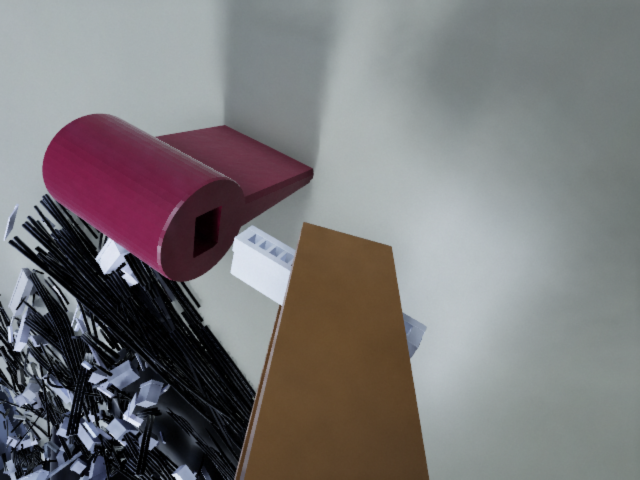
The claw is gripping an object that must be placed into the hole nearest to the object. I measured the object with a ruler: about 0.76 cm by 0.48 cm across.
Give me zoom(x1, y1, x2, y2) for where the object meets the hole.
zoom(160, 130, 340, 310)
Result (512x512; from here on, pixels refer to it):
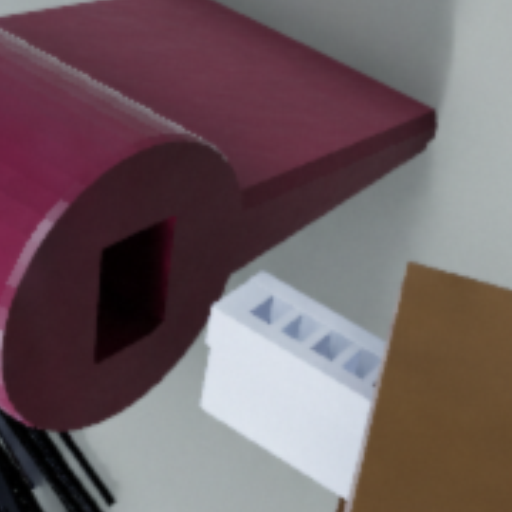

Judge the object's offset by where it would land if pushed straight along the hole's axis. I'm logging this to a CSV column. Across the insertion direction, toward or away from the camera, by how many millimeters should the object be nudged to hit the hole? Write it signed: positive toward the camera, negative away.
-4.8

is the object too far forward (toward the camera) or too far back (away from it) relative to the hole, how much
too far forward, 4.8 mm

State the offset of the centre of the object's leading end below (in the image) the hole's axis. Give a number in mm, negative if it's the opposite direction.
-0.5

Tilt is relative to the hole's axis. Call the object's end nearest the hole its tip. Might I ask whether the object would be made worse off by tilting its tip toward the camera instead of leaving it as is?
Yes

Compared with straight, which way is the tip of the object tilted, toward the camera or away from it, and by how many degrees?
Toward the camera, 3°

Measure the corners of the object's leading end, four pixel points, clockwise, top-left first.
[208, 303], [262, 268], [243, 366], [192, 405]

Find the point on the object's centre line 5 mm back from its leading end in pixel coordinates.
[297, 379]

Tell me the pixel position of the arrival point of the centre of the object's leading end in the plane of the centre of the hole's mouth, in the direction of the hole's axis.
[101, 259]

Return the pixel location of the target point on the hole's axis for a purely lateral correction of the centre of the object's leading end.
[253, 363]
